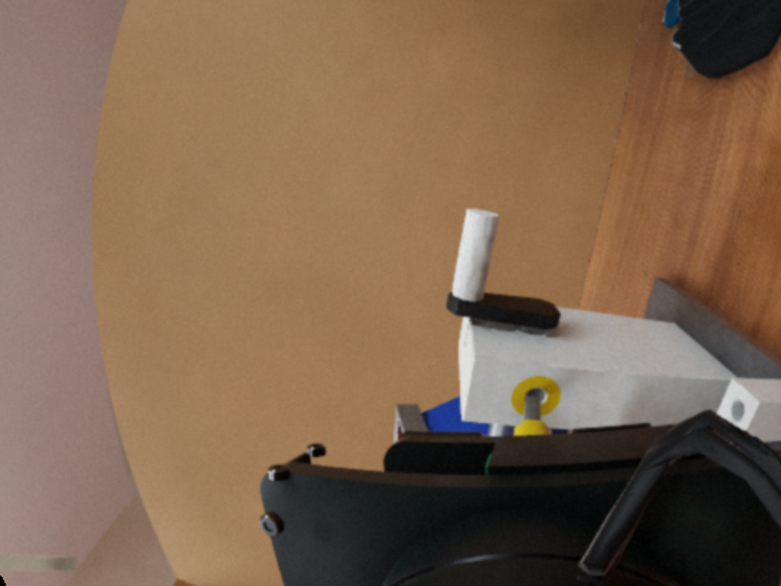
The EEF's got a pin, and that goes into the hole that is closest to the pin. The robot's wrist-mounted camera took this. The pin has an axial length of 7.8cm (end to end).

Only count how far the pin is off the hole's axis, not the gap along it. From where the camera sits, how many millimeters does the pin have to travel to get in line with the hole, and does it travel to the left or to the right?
2 mm, to the right

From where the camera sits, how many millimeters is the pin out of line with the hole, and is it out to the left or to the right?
2 mm, to the left

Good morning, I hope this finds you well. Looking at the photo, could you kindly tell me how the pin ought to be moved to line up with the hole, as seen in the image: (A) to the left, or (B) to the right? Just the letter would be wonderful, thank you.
B

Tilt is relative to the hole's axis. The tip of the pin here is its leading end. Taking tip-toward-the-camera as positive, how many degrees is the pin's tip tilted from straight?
-9.5 degrees

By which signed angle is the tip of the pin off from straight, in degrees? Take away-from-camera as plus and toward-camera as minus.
+9.5°

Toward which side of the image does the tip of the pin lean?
Right

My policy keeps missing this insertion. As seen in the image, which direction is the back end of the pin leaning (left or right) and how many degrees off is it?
Left, 7.7 degrees
